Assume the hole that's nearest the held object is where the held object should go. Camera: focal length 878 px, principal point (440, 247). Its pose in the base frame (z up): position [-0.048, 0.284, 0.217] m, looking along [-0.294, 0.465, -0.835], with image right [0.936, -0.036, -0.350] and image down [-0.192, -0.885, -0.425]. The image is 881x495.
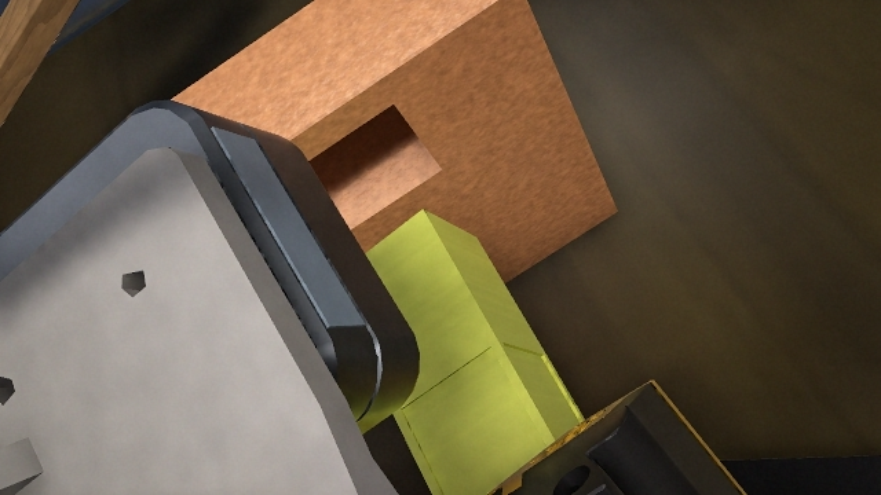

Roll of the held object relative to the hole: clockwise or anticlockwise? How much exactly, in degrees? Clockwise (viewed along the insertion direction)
anticlockwise, 11 degrees

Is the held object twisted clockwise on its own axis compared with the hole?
no

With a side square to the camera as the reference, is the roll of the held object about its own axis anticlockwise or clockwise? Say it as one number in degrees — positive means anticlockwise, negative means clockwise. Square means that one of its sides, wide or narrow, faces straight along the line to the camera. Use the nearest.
19

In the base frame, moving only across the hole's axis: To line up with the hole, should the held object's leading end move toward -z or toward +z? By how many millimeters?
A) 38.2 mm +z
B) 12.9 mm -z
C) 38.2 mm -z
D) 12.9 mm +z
D

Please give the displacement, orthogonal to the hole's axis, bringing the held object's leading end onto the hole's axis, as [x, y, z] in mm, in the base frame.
[3.1, 1.4, 12.9]

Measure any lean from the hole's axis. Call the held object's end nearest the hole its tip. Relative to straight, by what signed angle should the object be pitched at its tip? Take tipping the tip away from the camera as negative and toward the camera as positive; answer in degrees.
-8°

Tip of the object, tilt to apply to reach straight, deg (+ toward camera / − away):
-8°

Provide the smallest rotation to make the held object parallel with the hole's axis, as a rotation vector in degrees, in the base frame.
[-7, -3, 1]

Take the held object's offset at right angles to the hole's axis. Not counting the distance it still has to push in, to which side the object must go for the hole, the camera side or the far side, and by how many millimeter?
To the camera side, 13.3 mm.

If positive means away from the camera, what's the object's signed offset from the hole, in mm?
+13.3 mm

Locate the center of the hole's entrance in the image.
(367, 173)

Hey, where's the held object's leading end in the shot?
(405, 258)

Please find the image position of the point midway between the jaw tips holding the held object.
(522, 487)

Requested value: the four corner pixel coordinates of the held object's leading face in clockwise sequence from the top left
(328, 281), (422, 208), (476, 237), (390, 301)

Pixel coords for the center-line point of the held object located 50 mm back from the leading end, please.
(500, 433)

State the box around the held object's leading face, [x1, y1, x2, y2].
[328, 208, 476, 301]

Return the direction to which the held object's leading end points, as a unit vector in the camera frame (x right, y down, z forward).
[-0.45, -0.79, 0.43]

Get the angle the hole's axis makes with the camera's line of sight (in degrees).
51 degrees

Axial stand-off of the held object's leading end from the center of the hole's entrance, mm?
19.1 mm

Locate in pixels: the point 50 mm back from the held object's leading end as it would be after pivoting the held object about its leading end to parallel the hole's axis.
(494, 426)

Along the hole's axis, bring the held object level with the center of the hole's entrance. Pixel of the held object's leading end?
(376, 204)

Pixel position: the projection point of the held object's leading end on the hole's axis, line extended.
(396, 228)
